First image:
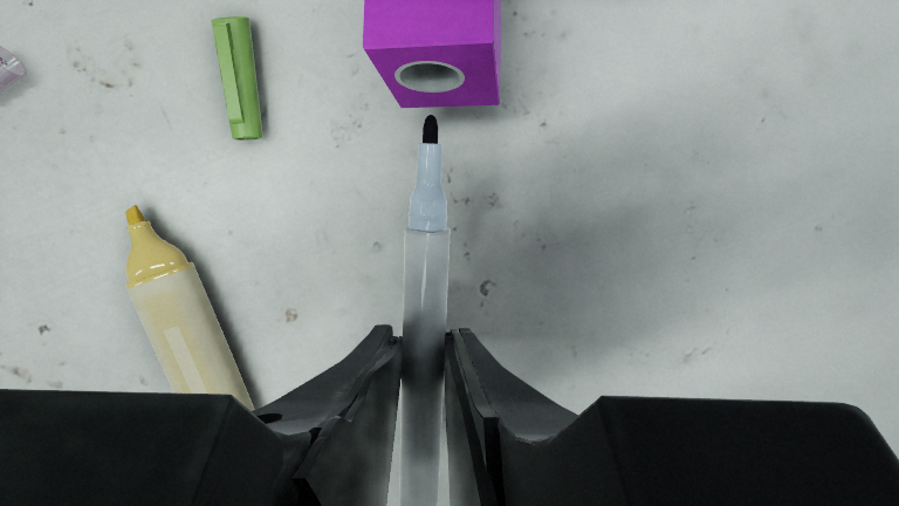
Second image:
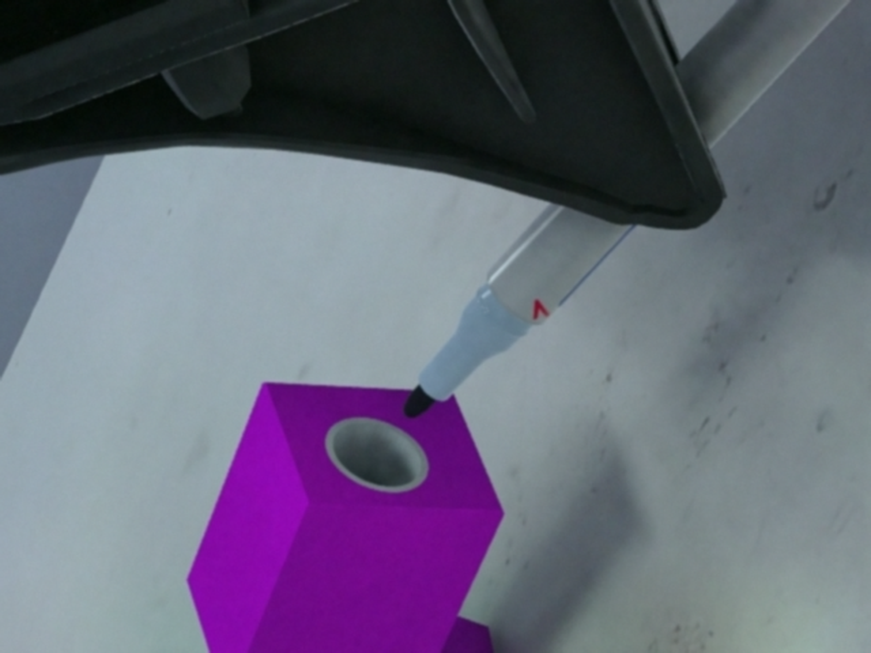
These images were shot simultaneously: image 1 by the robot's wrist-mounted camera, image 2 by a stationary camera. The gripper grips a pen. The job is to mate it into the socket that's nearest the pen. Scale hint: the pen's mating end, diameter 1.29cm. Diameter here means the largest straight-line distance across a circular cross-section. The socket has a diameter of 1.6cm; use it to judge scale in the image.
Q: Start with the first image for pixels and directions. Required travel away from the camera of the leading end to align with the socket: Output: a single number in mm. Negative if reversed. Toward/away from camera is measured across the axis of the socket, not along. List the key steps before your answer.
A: The first image: leading end at [431, 114], socket at [429, 77]
The second image: leading end at [406, 415], socket at [377, 454]
Let g be the gap along the axis, d the offset away from the first image's camera, and s the offset to the right in the first image
s ≈ 0.6 mm
In the first image it looks 9.4 mm out along the axis: 0.91 g + 0.42 d = 9.4
In the second image it looks 2.0 mm across the axis (right is positive): 0.94 d - 0.34 s = 2.0
Solving: g = 9.2 mm, d = 2.3 mm
Answer: -2.3
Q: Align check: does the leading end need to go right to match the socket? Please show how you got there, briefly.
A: Leading end at [431, 114], socket at [429, 77]
Gap along the axis ≈ 9.2 mm
Pushed straight in, it lands at [431, 81]
Its miss has a component of 2.3 px right
Scale that way ≈ 3.71 px/mm
Offset = 2.3 / 3.71 = 0.6 mm
Answer: no
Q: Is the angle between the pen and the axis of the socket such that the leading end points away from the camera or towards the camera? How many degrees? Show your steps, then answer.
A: If it were straight, the pen would be seen about 69° from end-on
It's seen about 88° from end-on
Its tail end leans 88 - 69 = 19° away from the camera, so its leading end points towards the camera
Answer: 19° towards
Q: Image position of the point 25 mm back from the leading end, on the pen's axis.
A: [428, 206]
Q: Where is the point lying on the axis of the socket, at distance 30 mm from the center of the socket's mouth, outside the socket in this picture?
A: [426, 188]
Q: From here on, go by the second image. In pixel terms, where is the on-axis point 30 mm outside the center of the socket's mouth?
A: [431, 324]
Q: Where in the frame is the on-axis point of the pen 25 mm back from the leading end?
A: [494, 320]
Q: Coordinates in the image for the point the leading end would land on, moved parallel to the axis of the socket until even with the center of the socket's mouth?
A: [389, 454]
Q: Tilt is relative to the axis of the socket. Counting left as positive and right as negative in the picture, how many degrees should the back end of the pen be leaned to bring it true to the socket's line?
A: 17°
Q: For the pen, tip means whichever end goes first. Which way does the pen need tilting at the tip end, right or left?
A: Right
